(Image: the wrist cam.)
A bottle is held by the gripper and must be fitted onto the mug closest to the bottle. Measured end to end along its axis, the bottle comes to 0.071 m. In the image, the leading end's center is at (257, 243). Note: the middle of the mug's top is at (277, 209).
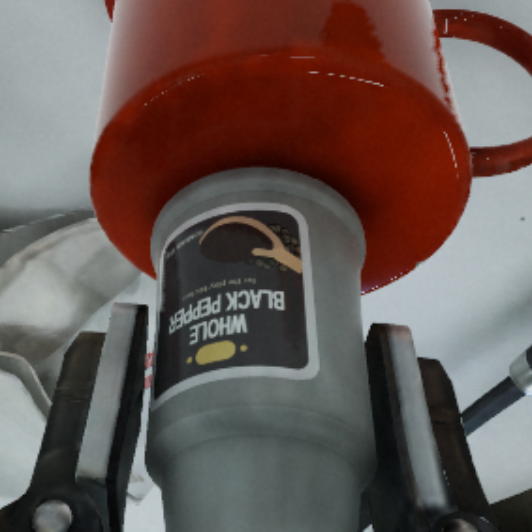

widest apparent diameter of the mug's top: 376 px
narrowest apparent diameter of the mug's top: 251 px

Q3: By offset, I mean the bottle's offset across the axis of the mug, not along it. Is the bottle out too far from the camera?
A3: Yes

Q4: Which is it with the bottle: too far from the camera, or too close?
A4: Too far from the camera, 7.8 mm.
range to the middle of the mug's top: 15.9 cm
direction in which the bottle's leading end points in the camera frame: [0.02, -0.69, 0.72]
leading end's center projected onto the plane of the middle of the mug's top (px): (257, 233)
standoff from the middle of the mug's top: 2.8 mm

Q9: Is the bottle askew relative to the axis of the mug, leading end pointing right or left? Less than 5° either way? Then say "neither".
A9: neither

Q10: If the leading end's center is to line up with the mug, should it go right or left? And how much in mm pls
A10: right, 4.3 mm

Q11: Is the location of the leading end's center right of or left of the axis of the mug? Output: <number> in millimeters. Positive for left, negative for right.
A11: 4.3

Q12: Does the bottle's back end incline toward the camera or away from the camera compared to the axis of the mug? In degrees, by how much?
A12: toward, 4°

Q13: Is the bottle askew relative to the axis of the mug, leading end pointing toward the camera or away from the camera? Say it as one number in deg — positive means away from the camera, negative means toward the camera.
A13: 4
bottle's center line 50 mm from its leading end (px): (260, 466)
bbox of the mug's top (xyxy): [92, 61, 468, 313]
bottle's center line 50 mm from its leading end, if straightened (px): (258, 475)
